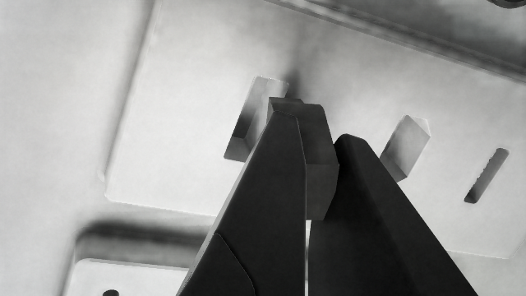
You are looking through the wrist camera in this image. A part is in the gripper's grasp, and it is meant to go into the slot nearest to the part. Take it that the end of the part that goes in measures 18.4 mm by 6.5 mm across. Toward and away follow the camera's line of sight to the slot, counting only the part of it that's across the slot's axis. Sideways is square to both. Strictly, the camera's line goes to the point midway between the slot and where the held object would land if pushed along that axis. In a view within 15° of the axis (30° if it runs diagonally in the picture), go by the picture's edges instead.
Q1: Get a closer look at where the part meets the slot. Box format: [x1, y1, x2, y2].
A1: [170, 0, 460, 290]
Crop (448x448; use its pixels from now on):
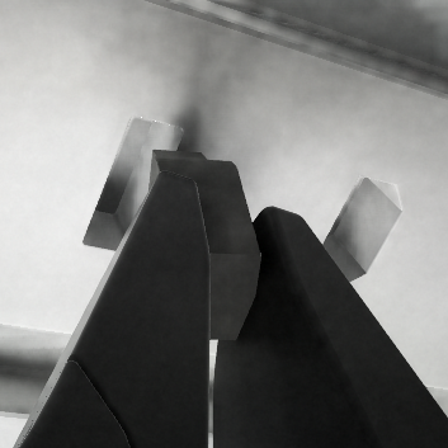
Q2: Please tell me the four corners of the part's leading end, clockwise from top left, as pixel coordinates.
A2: [152, 149], [201, 152], [185, 283], [138, 282]
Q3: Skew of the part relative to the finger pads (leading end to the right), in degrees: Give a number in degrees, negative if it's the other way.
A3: 0
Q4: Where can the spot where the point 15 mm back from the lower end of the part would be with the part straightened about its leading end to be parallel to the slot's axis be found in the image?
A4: [204, 283]
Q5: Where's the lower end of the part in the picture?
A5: [169, 218]
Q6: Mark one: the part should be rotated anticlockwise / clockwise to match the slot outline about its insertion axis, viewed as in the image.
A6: clockwise
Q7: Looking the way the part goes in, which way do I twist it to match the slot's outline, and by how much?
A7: Clockwise, 13°
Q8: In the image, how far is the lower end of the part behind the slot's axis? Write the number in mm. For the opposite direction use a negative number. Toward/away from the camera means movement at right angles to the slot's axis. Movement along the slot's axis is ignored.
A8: +5.0
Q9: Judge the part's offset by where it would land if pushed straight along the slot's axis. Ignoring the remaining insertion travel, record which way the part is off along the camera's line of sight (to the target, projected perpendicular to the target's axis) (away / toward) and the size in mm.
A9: Away, 5.0 mm
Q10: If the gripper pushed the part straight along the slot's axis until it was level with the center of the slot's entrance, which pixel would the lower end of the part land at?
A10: [163, 207]
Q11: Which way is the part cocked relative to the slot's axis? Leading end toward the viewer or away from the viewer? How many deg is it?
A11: 14 degrees away
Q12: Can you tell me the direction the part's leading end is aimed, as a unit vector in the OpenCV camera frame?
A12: [-0.14, -0.33, 0.93]
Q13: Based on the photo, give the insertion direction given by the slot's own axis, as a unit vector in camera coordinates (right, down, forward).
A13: [-0.25, -0.52, 0.82]
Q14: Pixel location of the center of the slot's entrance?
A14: [132, 188]
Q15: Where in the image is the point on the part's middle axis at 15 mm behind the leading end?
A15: [192, 259]
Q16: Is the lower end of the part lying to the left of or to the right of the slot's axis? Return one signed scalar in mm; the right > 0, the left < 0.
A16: +2.5
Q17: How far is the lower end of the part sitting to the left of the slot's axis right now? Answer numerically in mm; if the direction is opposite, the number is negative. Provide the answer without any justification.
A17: -2.5
